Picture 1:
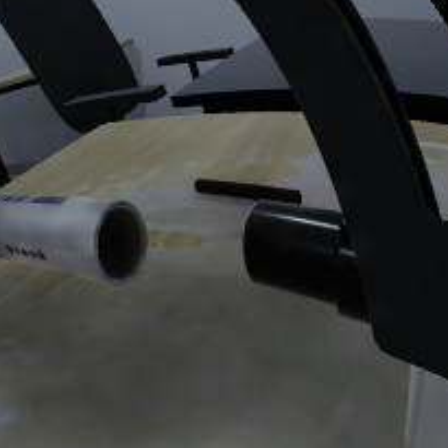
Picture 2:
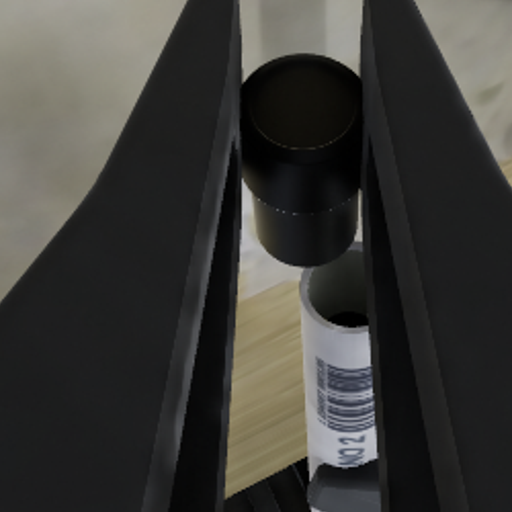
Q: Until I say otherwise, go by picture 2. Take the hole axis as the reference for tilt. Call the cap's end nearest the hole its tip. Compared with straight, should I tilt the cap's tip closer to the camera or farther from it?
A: Closer to the camera.
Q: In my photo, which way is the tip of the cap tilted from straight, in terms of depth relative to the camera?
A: Away from the camera
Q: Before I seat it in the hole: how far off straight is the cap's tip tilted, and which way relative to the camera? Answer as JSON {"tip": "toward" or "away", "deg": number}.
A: {"tip": "away", "deg": 1.7}
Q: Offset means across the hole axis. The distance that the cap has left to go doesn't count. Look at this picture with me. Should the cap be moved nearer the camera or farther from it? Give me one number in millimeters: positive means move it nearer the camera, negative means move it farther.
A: -3.8 mm
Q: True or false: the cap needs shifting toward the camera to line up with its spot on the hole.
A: False
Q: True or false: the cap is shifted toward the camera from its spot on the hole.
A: True
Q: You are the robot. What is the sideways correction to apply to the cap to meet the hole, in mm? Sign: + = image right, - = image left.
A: +5.6 mm
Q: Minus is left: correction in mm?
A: 5.6 mm
